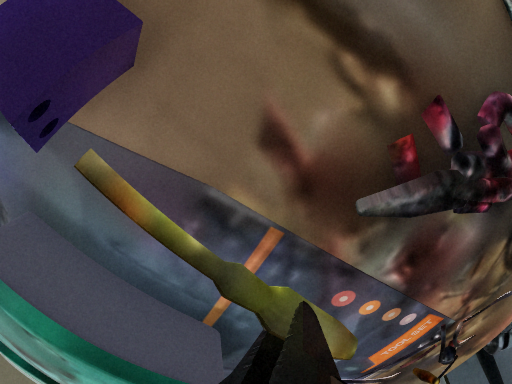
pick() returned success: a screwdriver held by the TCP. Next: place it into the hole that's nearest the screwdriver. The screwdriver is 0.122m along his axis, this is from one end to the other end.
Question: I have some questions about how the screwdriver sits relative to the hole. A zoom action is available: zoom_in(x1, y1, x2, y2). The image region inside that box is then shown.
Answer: zoom_in(10, 70, 200, 260)
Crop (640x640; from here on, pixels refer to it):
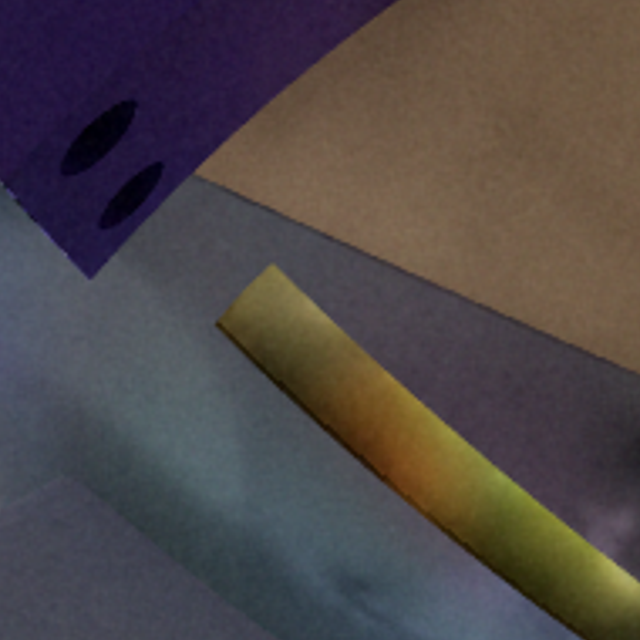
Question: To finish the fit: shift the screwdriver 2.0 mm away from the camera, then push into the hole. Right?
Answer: Yes. It's already straight, so go ahead.
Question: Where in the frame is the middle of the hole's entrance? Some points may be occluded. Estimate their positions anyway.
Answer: [99, 138]
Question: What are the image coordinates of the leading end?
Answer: [241, 292]
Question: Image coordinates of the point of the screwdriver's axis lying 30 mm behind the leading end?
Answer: [535, 557]
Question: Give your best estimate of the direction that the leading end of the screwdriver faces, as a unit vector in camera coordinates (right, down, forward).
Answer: [-0.69, -0.65, -0.31]
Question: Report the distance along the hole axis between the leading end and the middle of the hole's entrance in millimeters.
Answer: 20.4 mm
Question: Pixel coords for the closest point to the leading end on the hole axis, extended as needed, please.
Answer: [246, 298]
